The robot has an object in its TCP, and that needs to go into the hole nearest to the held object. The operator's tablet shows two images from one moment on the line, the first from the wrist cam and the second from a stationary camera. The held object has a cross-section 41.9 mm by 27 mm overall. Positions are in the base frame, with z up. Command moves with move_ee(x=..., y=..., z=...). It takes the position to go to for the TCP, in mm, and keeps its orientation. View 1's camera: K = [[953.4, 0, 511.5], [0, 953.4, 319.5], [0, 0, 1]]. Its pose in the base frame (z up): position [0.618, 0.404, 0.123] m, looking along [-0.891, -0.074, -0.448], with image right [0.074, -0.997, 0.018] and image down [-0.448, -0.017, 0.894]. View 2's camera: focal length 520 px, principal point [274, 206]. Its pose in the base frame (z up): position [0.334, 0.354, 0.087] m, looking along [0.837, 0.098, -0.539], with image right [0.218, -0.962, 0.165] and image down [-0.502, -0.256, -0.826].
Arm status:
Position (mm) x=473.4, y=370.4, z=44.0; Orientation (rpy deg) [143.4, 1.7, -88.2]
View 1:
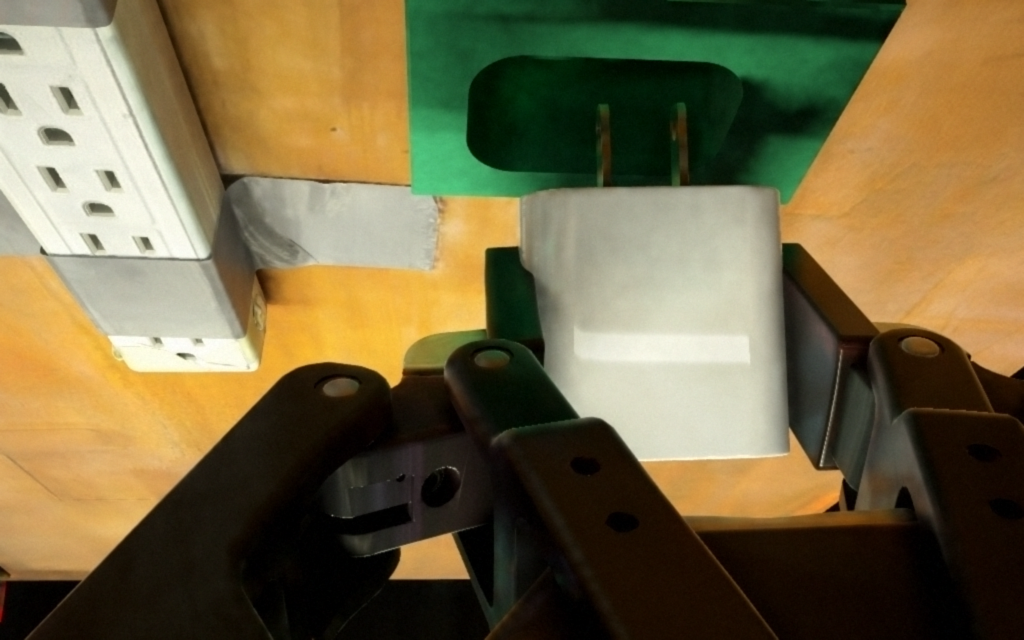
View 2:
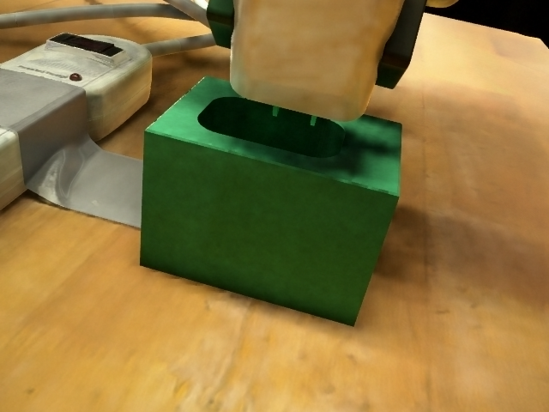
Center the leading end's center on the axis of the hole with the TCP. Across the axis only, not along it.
move_ee(x=466.8, y=375.9, z=44.0)
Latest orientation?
[143.4, 1.7, -88.2]
